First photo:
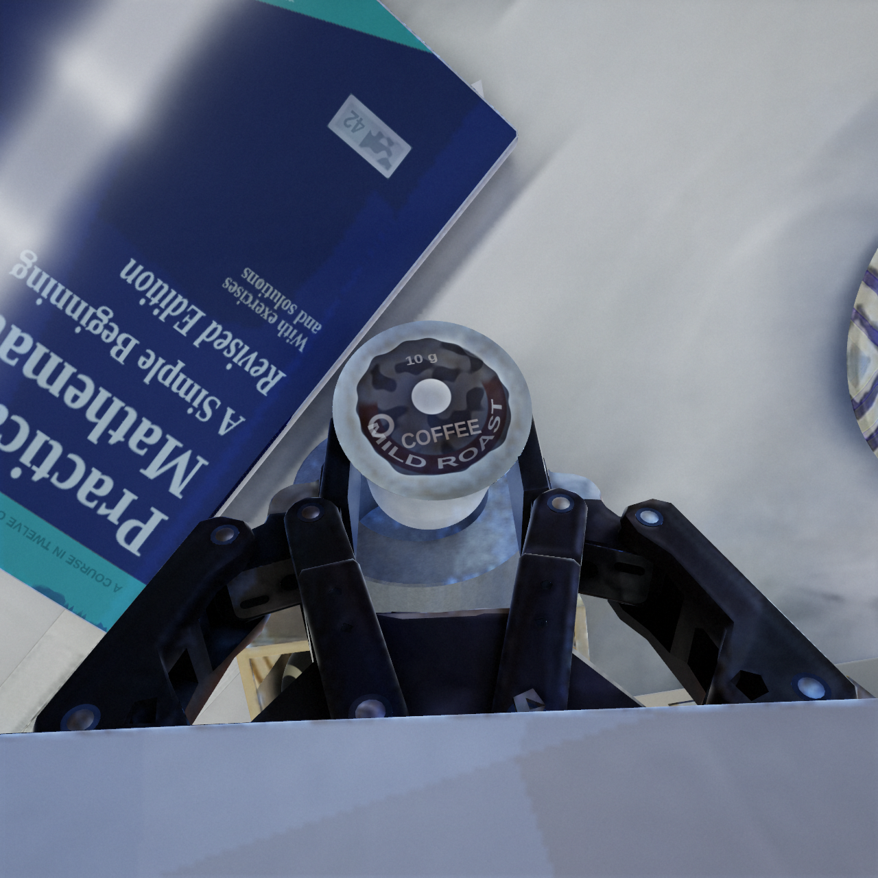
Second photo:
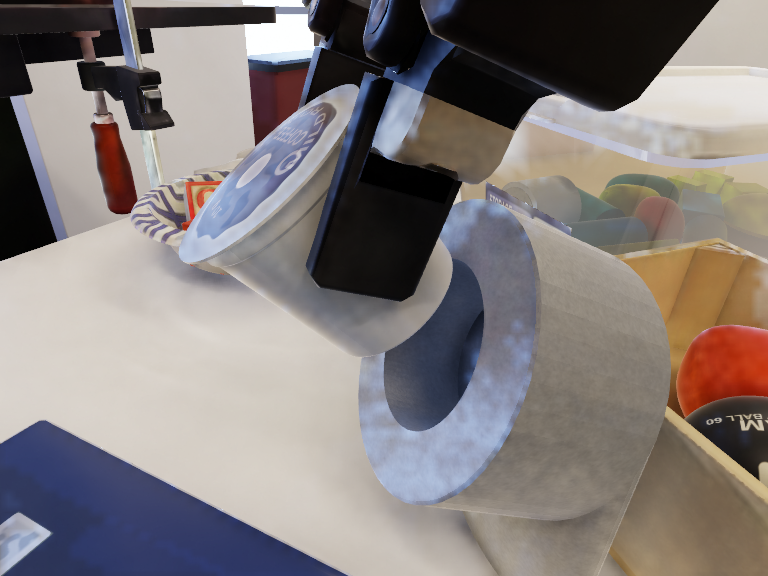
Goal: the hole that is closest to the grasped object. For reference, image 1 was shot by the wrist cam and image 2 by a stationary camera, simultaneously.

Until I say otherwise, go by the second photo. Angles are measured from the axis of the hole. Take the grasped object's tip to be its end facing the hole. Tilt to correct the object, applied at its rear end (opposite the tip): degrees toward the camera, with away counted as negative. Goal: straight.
-12°
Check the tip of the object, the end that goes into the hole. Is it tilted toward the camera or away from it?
Away from it
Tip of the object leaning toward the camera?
No
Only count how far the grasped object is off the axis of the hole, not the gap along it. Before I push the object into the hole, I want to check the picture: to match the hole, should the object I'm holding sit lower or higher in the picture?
lower
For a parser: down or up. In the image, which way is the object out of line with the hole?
up
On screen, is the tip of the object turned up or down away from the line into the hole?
down
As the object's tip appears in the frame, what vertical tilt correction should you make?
Tip tilted up
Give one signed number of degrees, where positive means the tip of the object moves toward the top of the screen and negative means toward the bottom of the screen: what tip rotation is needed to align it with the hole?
23
